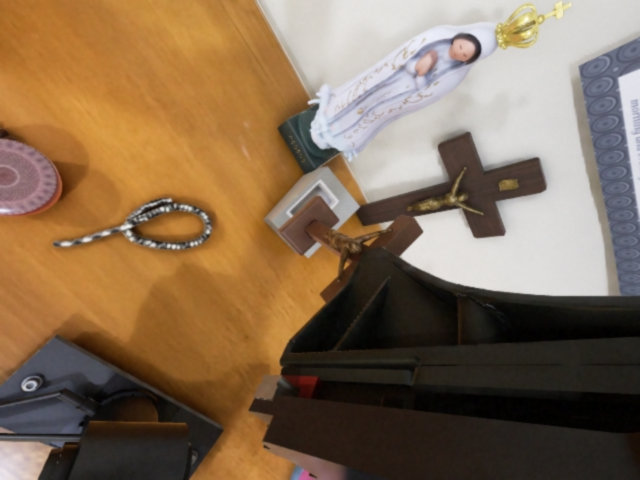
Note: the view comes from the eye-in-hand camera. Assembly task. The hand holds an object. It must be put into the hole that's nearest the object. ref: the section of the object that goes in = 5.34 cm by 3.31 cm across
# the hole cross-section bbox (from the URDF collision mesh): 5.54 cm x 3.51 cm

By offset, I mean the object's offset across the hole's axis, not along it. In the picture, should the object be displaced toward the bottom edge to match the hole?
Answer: No
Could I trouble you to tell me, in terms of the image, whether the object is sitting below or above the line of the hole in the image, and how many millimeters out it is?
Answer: Below, 10.8 mm
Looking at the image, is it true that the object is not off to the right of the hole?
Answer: Yes
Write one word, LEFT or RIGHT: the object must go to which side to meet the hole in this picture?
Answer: RIGHT
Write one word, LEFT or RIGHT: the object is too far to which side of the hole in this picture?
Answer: LEFT
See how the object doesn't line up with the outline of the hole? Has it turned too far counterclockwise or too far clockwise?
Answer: clockwise
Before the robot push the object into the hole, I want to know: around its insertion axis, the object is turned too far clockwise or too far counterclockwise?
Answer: Too far clockwise
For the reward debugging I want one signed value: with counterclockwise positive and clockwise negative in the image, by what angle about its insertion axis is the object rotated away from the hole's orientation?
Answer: -2°
